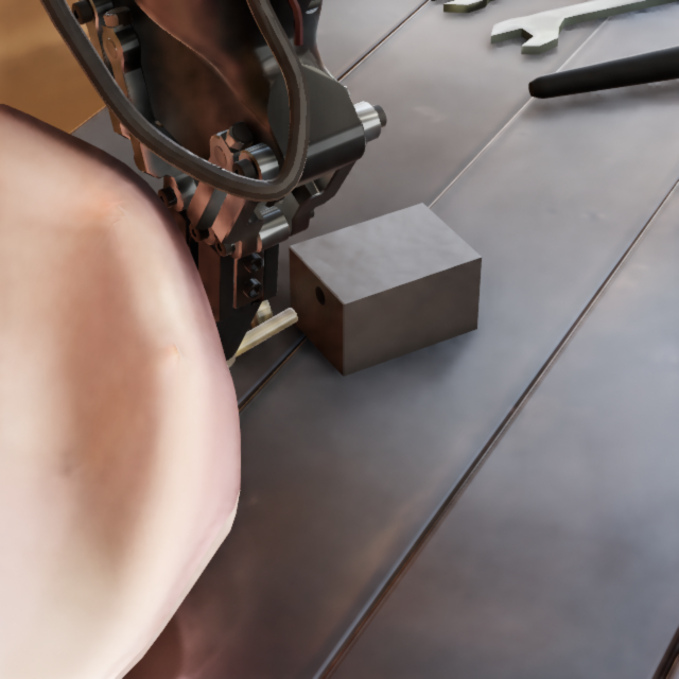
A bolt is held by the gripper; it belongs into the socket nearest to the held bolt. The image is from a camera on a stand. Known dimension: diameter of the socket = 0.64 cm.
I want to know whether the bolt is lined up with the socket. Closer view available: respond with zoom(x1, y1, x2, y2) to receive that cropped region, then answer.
zoom(210, 200, 400, 390)
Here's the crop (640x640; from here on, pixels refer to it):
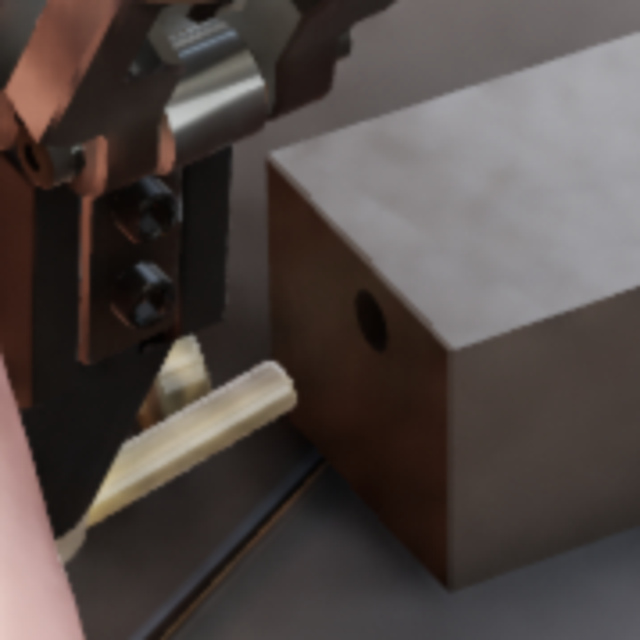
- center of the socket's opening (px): (371, 320)
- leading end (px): (282, 383)
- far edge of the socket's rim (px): (359, 325)
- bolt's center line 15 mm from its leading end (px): (150, 459)
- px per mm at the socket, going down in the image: 10.6
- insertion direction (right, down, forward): [0.87, -0.31, 0.39]
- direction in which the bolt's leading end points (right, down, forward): [0.80, -0.47, 0.38]
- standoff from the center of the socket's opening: 13 mm
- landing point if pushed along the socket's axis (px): (402, 341)
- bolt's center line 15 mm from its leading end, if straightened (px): (138, 432)
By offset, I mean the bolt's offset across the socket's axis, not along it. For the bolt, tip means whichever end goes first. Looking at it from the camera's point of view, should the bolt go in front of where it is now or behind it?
behind
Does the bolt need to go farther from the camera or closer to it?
Farther from the camera, by 6 mm.
